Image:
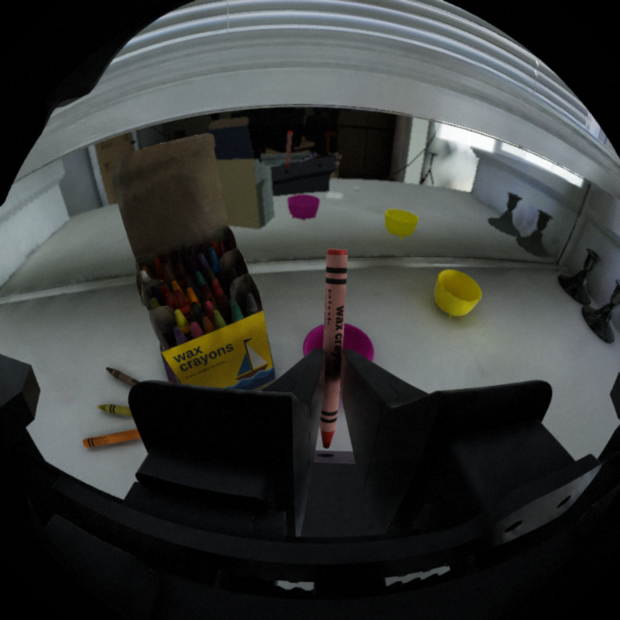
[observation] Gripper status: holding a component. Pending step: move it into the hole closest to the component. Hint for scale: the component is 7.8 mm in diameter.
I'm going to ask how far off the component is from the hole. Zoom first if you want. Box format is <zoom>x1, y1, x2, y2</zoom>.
<zoom>270, 390, 370, 490</zoom>
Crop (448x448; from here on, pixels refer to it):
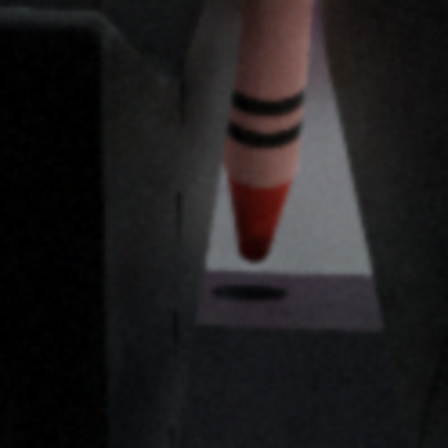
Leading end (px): (253, 255)
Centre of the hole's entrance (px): (249, 292)
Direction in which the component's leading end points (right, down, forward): [-0.02, 0.97, 0.24]
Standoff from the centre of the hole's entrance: 6 mm
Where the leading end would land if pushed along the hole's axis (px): (251, 308)
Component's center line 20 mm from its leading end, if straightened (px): (260, 79)
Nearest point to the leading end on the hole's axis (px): (251, 242)
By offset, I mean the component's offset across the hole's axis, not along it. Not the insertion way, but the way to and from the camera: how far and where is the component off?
8 mm too close to the camera
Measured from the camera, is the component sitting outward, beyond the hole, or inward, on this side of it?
Inward
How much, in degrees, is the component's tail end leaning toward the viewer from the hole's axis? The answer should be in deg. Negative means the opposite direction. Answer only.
32.8
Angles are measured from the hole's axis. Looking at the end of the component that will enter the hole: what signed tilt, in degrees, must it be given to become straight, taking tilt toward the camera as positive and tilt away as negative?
32.8°
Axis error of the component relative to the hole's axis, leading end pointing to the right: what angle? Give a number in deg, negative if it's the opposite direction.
-1.4
